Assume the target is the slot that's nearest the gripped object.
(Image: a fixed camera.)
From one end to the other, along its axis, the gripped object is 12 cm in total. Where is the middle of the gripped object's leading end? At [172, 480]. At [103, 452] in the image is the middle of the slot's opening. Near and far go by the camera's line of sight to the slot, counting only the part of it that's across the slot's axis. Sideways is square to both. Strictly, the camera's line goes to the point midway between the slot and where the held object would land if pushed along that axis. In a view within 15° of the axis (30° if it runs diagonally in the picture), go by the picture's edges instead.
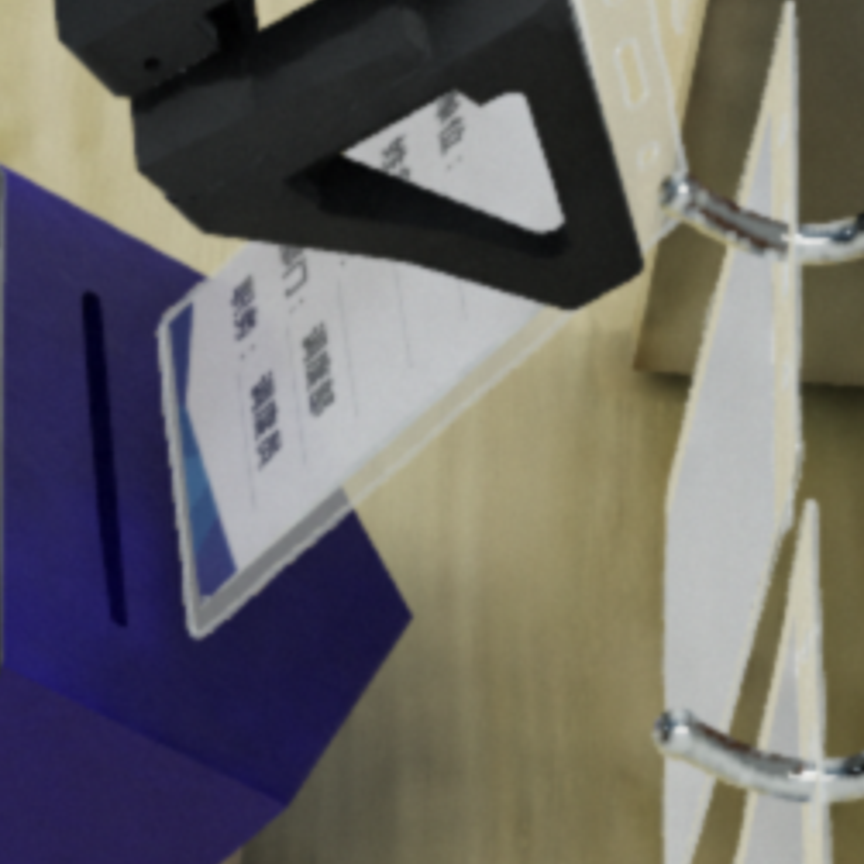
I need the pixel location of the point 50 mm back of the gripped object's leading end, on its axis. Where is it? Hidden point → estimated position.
[370, 306]
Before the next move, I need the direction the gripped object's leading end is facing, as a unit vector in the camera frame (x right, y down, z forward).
[-0.67, 0.60, 0.43]
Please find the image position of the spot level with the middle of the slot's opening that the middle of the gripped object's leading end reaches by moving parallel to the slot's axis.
[118, 529]
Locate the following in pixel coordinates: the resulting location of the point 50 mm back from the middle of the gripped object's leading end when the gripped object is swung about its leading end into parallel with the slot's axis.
[366, 305]
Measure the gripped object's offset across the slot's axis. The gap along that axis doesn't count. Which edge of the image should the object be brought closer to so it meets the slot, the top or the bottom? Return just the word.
top
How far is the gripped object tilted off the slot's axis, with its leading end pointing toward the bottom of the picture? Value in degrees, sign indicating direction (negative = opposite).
-1
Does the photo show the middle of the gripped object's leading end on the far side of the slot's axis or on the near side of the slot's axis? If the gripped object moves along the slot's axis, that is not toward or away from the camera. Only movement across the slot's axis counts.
Near side
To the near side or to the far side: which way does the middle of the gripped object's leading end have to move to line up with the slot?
Far side
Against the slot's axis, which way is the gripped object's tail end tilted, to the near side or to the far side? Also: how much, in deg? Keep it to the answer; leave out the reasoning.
Far side, 1°
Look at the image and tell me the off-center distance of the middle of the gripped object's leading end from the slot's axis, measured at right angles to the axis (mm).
16.9 mm
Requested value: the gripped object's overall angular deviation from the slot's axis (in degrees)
1°
